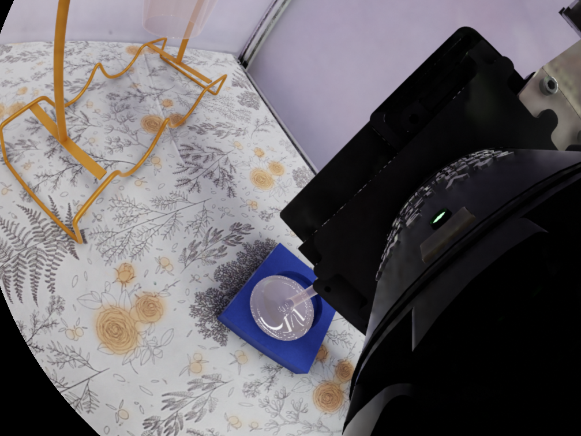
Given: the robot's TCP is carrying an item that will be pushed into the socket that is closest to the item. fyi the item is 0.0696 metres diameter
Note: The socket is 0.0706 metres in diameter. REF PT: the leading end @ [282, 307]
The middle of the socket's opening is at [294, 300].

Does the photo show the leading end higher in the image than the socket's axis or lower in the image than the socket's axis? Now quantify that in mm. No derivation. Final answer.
Lower, 0.7 mm

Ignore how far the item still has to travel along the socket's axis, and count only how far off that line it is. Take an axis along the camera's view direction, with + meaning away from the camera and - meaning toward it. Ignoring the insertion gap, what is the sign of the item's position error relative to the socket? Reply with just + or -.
-

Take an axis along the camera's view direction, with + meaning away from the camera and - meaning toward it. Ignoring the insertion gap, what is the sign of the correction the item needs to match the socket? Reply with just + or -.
+
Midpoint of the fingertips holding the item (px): [398, 225]
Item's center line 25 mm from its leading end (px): [294, 301]
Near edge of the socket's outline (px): [268, 314]
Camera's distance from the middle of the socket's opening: 28.7 cm
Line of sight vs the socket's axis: 32.5°
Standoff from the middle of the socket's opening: 6.1 mm
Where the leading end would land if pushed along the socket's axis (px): [280, 308]
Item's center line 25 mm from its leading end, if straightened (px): [294, 301]
